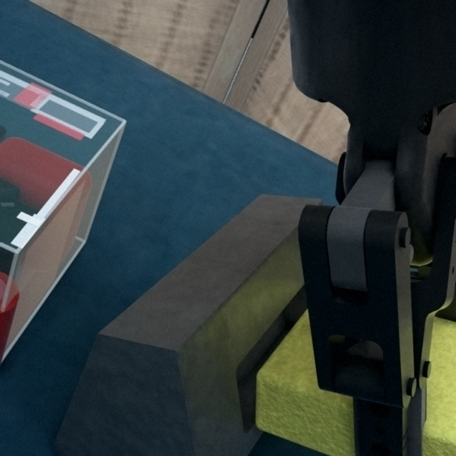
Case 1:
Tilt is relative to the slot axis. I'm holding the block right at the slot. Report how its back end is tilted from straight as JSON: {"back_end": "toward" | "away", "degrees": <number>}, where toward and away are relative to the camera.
{"back_end": "away", "degrees": 4.7}

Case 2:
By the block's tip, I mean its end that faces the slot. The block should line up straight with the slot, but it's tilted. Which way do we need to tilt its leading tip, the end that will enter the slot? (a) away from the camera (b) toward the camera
a

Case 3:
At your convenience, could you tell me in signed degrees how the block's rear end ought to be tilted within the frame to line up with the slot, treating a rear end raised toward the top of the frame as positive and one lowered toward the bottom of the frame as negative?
+5.7°
